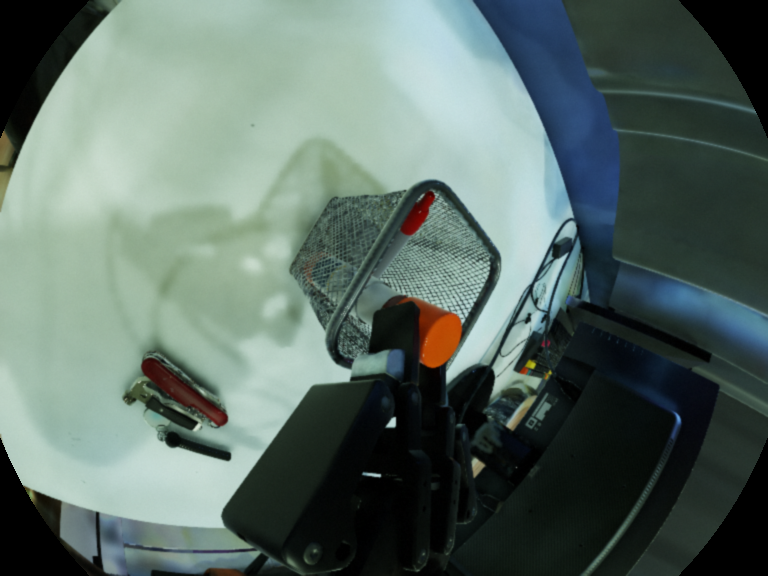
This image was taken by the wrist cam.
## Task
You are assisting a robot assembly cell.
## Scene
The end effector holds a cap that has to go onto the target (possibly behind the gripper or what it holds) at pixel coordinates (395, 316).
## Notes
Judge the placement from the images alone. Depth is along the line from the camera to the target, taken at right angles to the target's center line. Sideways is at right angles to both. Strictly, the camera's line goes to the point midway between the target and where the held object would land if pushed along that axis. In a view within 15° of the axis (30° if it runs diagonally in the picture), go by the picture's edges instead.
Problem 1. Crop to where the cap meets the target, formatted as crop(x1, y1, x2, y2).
crop(350, 280, 470, 400)
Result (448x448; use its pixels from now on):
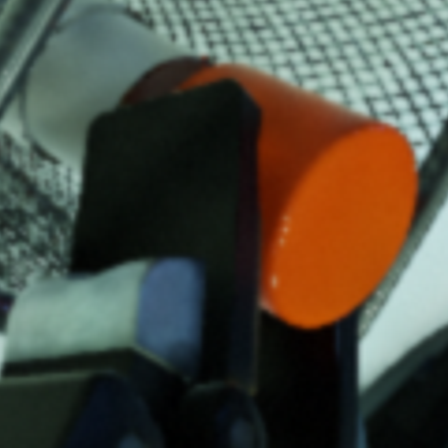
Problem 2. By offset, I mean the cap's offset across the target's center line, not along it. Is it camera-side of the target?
No.
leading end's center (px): x=211, y=158
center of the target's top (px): x=170, y=136
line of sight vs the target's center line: 46°
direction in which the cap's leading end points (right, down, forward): [-0.61, -0.26, 0.75]
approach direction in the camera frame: [-0.58, -0.32, 0.75]
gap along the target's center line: 7.0 mm
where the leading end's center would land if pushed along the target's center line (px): x=178, y=137
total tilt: 4°
